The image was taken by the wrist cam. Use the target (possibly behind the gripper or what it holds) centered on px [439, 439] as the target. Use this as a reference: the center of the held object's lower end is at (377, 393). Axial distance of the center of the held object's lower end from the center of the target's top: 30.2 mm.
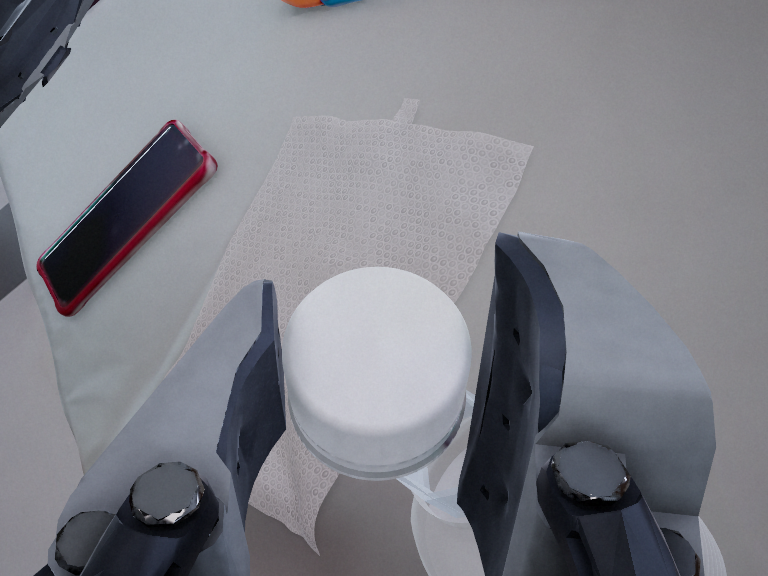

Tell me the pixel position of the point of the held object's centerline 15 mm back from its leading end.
(376, 358)
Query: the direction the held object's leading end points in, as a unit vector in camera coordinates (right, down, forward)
[0.00, 0.51, 0.86]
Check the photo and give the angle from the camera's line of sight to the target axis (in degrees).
28
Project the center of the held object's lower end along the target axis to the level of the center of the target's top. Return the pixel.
(440, 439)
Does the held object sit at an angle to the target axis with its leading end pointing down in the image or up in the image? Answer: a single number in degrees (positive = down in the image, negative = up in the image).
2
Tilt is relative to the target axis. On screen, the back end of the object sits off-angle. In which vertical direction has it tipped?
Up
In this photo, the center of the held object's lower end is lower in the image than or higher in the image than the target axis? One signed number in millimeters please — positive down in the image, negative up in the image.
0.1
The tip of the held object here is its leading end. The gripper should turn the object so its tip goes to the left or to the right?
So the tip goes to the right.
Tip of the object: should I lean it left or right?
Right.
